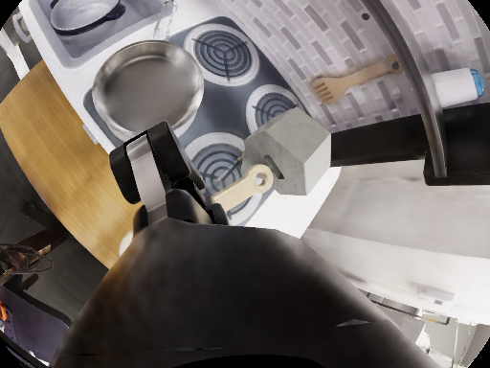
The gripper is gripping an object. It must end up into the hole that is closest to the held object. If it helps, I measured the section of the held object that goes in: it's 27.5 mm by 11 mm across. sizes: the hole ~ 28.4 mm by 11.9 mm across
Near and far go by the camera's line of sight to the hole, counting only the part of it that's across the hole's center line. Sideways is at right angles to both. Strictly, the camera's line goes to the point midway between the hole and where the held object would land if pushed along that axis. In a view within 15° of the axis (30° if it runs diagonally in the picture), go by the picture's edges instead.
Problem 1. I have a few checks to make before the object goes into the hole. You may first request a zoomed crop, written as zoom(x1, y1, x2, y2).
zoom(180, 130, 300, 250)
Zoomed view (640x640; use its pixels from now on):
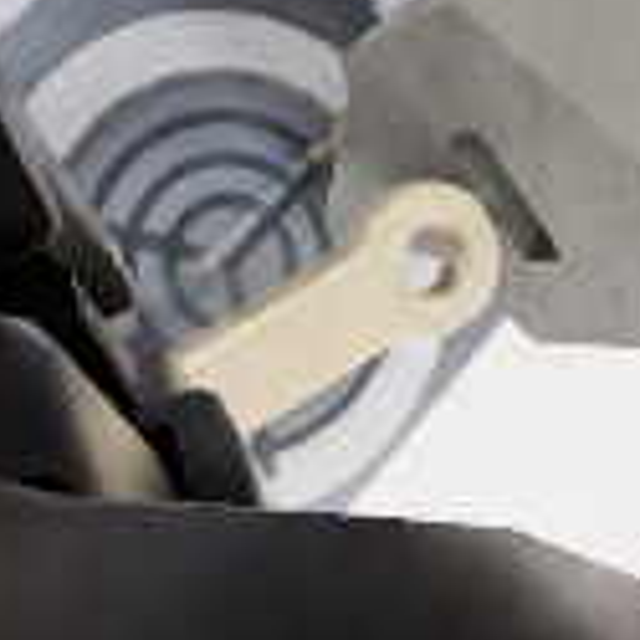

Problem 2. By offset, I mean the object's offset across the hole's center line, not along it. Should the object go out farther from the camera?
No

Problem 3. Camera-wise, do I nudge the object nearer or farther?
nearer

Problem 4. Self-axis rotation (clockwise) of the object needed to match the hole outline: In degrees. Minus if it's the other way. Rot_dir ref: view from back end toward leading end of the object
-4

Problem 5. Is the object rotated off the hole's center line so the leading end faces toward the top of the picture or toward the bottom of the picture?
Down

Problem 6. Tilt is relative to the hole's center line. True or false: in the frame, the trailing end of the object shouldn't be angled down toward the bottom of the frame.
False

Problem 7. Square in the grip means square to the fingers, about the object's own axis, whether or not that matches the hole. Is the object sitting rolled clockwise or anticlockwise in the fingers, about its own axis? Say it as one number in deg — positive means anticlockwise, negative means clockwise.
-3
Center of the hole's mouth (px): (503, 199)
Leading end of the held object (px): (482, 224)
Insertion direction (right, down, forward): [0.68, -0.64, 0.36]
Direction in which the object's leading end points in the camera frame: [0.81, -0.48, 0.35]
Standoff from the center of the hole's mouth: 1.5 mm
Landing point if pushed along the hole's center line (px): (487, 219)
